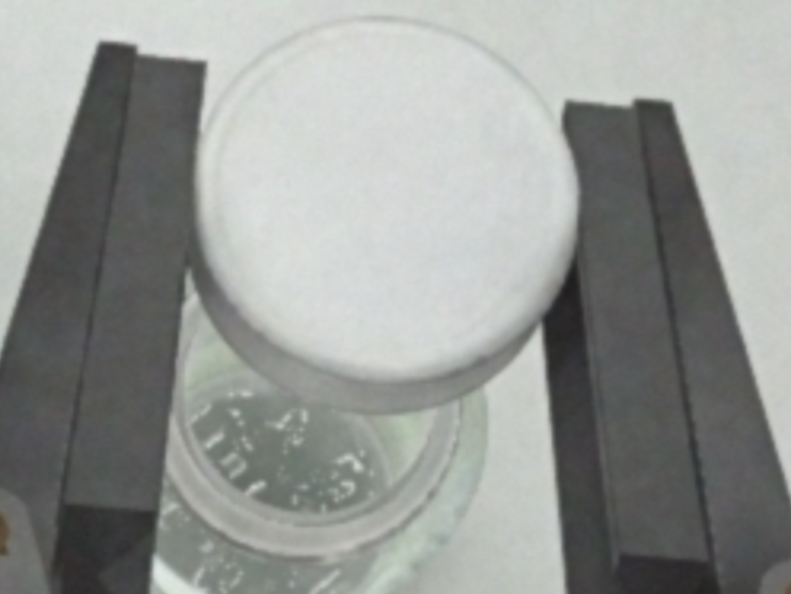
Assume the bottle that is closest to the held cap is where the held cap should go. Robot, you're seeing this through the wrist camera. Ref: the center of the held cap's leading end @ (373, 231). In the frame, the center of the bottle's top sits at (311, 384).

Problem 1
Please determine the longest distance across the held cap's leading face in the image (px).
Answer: 378
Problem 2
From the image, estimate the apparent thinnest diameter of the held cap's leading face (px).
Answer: 353
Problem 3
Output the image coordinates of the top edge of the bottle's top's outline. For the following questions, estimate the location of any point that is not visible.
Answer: (312, 245)
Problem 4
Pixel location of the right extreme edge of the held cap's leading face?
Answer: (559, 235)
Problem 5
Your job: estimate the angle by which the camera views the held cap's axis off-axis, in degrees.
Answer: 20
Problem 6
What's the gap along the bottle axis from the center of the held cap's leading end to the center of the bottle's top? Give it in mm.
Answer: Can't tell exactly from nearly end-on: roughly 21 to 45 mm. A side view would help.
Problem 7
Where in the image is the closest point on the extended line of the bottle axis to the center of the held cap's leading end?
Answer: (330, 339)
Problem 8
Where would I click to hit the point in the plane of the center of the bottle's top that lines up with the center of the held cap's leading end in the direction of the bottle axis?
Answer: (349, 290)
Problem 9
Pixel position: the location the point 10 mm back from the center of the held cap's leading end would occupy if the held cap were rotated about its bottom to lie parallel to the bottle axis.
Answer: (383, 208)
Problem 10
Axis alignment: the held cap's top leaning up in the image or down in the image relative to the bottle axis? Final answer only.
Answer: Up
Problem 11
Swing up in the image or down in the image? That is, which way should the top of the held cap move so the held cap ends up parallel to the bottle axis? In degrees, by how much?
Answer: 6° down
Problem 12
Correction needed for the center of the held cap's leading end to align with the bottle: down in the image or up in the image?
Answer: Down
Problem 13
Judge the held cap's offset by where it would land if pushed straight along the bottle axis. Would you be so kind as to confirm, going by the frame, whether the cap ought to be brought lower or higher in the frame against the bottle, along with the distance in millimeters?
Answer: Lower, 11.9 mm
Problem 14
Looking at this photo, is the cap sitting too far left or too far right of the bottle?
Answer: It's sitting too far right.
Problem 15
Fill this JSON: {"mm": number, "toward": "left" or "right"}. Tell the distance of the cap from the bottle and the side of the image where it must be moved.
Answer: {"mm": 4.6, "toward": "left"}
